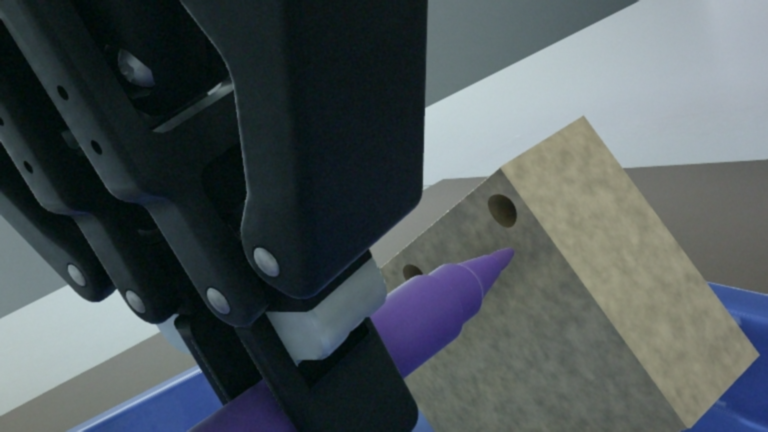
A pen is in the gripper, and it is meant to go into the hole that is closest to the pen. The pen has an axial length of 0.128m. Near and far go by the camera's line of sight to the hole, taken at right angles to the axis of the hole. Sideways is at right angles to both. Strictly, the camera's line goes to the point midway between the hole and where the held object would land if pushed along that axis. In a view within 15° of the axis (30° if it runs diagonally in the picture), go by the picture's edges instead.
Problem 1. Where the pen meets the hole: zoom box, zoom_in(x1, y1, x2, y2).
zoom_in(450, 140, 620, 310)
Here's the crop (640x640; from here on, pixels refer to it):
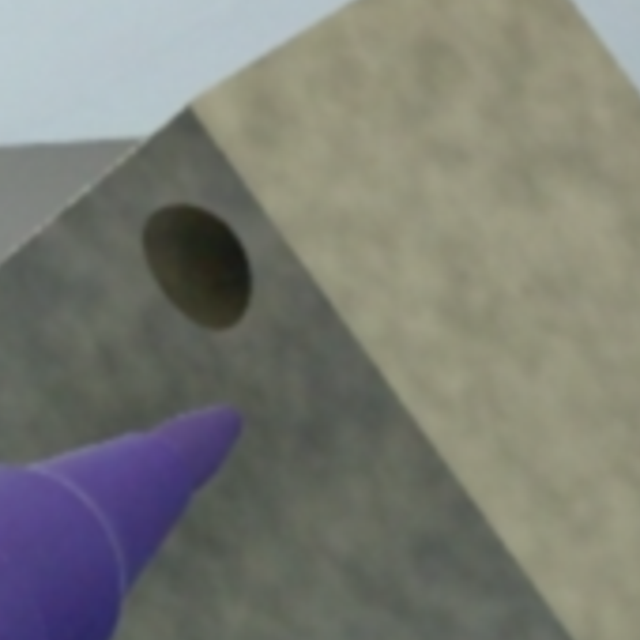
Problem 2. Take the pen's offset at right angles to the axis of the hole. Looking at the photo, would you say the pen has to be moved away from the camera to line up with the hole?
Yes
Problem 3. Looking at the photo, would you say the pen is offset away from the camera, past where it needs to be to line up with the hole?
No
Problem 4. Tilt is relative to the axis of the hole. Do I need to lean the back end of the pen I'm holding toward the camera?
No.
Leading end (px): (235, 415)
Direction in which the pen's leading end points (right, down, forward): [0.67, -0.40, 0.62]
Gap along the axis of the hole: 5.5 mm
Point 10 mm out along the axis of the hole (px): (93, 334)
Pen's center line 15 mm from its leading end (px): (83, 526)
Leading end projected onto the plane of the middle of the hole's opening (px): (291, 376)
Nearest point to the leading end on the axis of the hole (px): (141, 302)
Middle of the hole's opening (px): (198, 265)
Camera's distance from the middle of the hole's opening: 22.6 cm
